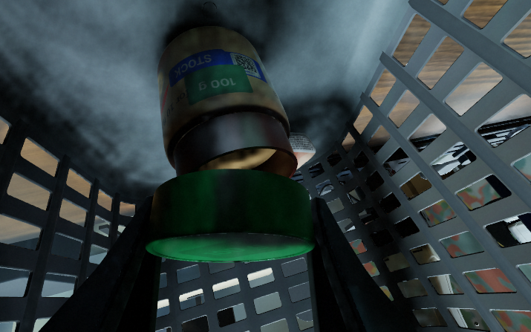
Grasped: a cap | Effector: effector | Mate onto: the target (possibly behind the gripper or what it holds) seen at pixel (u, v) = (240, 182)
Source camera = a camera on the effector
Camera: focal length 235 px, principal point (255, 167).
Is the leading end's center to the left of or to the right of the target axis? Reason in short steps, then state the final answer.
Leading end at (233, 204), target at (240, 182)
Gap along the axis ≈ 11.8 mm
Pushed straight on, it lands at (228, 181)
Its miss has a component of 12.2 px to the left
Scale that way ≈ 2.08 px/mm
Offset = 12.2 / 2.08 = 5.9 mm
Answer: Left

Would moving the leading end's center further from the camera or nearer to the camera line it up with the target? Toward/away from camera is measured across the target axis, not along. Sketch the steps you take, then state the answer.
Leading end at (233, 204), target at (240, 182)
Gap along the axis ≈ 11.8 mm
Pushed straight on, it lands at (228, 181)
Its miss has a component of 4.2 px nearer to the camera
Scale that way ≈ 0.9 px/mm
Offset = 4.2 / 0.9 = 4.7 mm
Answer: Further

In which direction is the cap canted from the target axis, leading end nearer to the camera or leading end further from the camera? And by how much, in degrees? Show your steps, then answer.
Leading end at (233, 204)
20 mm back along its center line: (233, 250)
If it were straight, that would be at (244, 248)
The difference has a component of 0.1 px nearer to the camera
At about 0.47 px/mm, that's 0.1 / 0.47 = 0.2 mm
Its tail end leans asin(0.2 / 20) = 1° that way, so its leading end points further from the camera
Answer: 1° further

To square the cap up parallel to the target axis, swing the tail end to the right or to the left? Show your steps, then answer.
Leading end at (233, 204)
20 mm back along its center line: (233, 250)
If it were straight, that would be at (244, 248)
The difference has a component of 11.9 px to the left
At about 2.46 px/mm, that's 11.9 / 2.46 = 4.8 mm
Its tail end leans asin(4.8 / 20) = 14° that way, so its leading end points to the right
Answer: Right
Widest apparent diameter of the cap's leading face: 155 px
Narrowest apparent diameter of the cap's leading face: 56 px
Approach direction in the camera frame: [-0.27, -0.84, 0.47]
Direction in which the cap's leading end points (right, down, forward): [-0.03, -0.87, 0.48]
